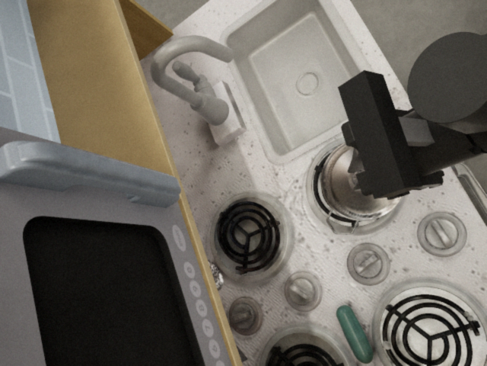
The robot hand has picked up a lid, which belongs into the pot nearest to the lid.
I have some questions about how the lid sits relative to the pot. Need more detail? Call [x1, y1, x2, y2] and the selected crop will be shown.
[310, 100, 460, 250]
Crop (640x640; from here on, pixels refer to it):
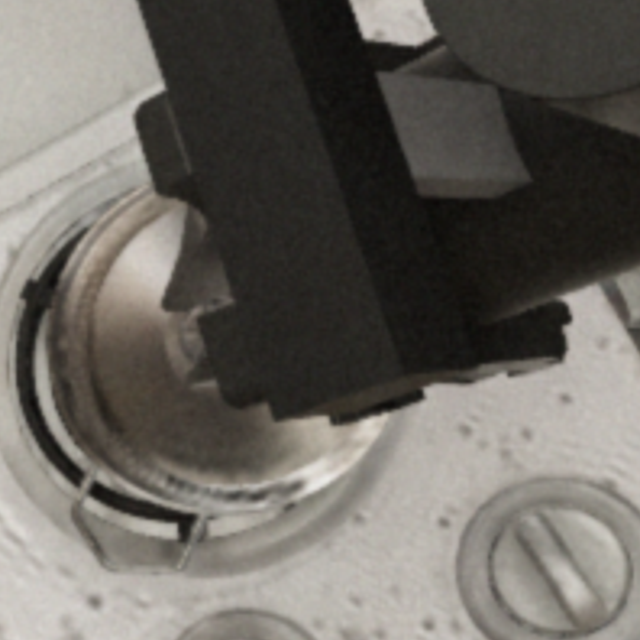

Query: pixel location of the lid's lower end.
x=229, y=340

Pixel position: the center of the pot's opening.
x=220, y=335

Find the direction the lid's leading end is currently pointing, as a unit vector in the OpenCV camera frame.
[0.51, 0.08, 0.86]

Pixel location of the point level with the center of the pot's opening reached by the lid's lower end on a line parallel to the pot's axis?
x=234, y=343

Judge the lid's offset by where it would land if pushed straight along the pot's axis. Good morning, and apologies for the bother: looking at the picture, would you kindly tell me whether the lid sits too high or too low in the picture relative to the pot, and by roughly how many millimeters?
Too low, by 2.7 mm

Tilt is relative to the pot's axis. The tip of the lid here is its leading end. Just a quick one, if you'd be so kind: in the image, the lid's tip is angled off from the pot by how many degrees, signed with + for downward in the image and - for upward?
-3.5°

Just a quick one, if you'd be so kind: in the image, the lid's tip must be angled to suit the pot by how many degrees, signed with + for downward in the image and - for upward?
+3.5°
